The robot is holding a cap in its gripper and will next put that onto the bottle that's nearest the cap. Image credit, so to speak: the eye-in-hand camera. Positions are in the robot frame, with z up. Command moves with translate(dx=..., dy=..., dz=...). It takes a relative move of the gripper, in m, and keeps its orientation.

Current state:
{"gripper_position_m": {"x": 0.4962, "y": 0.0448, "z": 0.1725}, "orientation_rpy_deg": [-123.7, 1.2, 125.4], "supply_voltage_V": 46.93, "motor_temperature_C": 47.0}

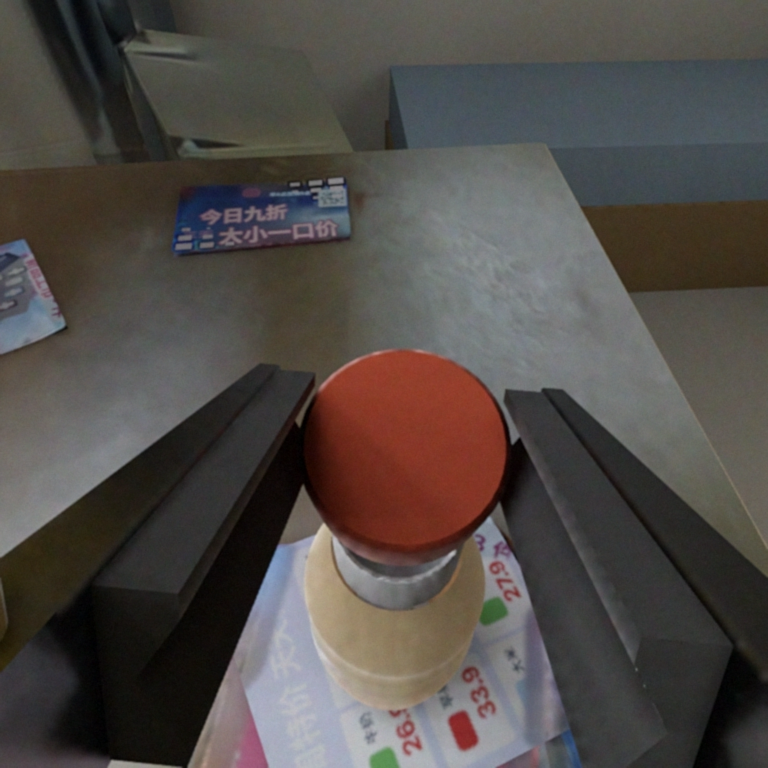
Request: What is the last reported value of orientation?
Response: [-123.7, 1.2, 125.4]
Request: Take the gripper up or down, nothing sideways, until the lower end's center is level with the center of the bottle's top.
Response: translate(dx=0.0000, dy=0.0000, dz=-0.0277)
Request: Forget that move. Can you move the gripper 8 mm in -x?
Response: translate(dx=-0.0080, dy=0.0000, dz=0.0000)
